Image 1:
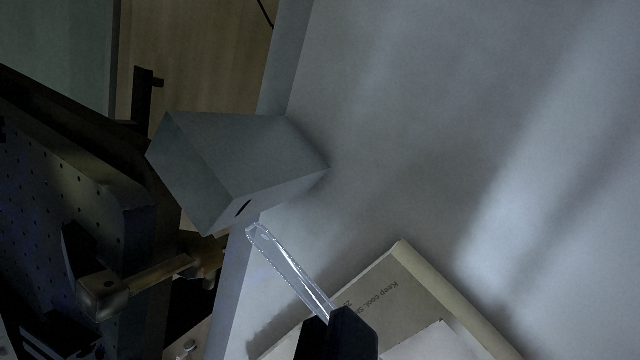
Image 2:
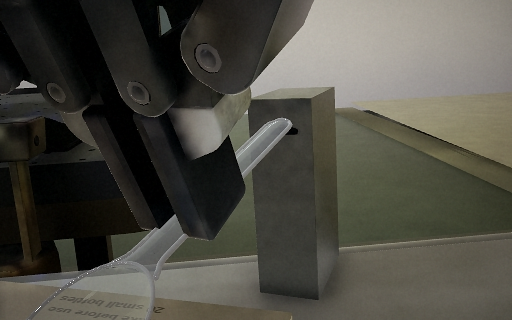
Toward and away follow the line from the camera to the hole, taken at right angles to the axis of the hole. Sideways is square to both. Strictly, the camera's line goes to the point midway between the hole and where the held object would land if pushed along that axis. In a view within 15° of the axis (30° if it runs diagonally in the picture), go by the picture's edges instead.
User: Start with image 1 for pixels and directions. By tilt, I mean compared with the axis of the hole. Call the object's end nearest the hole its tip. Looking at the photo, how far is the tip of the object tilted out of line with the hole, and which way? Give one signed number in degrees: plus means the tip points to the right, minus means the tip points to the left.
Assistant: -4.4°

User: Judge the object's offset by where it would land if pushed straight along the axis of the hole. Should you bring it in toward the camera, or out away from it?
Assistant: Out away from it

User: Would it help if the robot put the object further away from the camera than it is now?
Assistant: Yes

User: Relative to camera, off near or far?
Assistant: Near

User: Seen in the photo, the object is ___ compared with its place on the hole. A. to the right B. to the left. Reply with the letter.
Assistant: B

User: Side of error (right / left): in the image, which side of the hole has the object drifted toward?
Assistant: Left

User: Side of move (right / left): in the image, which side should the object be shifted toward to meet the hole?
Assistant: Right

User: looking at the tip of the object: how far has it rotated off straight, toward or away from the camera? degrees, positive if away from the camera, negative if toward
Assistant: -19.1°
